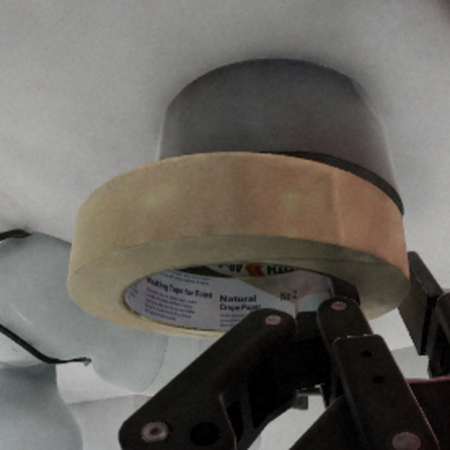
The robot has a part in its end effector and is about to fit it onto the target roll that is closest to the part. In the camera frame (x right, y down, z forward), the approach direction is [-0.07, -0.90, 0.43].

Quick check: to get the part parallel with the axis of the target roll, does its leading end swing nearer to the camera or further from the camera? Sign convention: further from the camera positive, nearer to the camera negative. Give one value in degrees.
8

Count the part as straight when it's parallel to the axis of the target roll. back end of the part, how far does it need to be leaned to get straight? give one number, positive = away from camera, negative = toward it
-8°

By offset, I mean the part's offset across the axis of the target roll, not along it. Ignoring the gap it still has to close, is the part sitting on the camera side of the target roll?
Yes

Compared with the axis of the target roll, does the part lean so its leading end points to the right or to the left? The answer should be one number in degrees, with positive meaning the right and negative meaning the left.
1

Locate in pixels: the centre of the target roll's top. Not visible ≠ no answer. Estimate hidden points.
[276, 238]

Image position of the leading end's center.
[239, 240]

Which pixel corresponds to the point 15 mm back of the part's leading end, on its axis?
[239, 279]

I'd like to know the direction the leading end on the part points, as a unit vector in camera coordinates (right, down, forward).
[-0.04, -0.96, 0.29]

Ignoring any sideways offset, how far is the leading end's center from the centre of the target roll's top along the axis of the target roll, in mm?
10.0 mm

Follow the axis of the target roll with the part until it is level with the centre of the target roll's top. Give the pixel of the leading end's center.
[239, 217]

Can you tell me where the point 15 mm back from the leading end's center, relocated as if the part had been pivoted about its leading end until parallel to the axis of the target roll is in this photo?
[239, 277]
